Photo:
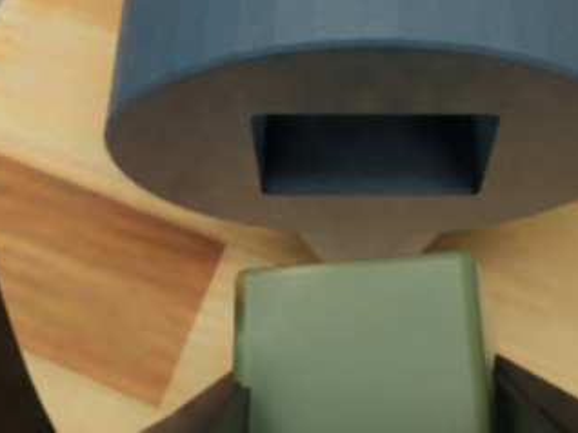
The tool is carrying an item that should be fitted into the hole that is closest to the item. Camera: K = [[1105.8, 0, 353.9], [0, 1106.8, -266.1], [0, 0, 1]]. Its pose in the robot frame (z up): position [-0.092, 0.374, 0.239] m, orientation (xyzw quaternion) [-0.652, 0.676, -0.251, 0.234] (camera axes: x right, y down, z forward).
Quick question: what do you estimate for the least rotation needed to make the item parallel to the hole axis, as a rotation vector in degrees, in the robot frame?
[0, 2, -2]

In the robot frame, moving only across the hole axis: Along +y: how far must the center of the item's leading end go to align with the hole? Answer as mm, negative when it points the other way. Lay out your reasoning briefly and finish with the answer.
Move right ≈ 0.3 mm, along [-0.04, -1.00, 0.03]
Move to the far side ≈ 1.8 mm, along [0.00, -0.03, -1.00]
y: 0.3 × -1.0 + 1.8 × -0.03 = -0.4 mm
=> -0.4

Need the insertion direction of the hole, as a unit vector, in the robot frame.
[1.00, -0.04, 0.00]

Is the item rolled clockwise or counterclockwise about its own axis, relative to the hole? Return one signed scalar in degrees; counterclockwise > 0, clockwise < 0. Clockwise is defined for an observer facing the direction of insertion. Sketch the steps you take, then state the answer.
Across its leading end, its midline runs from [260, 293] to [485, 274]
Matched to the hole, that would run from [257, 288] to [485, 279]
So it's rolled about 11° counterclockwise
=> +11

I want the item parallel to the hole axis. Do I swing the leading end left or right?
Right

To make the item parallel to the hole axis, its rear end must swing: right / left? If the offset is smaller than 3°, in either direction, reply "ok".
ok

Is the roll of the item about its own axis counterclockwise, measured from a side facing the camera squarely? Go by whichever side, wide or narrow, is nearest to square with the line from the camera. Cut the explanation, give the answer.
Yes

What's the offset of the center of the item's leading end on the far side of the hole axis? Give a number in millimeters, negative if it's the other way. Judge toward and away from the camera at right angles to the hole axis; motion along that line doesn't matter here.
-1.8

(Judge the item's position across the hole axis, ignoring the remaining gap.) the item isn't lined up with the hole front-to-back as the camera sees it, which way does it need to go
back, away from the camera

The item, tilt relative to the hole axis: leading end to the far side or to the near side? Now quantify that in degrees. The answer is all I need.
Near side, 2°

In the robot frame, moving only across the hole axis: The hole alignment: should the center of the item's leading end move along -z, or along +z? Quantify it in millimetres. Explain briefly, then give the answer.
Move right ≈ 0.3 mm, along [-0.04, -1.00, 0.03]
Move to the far side ≈ 1.8 mm, along [0.00, -0.03, -1.00]
z: 0.3 × 0.03 + 1.8 × -1.0 = -1.8 mm
=> -z, 1.8 mm
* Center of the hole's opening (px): [372, 158]
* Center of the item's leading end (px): [371, 283]
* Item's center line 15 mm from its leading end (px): [376, 416]
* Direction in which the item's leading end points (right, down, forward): [-0.04, -0.78, 0.62]
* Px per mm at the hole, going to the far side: 2.5
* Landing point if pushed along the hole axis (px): [370, 153]
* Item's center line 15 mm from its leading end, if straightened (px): [372, 416]
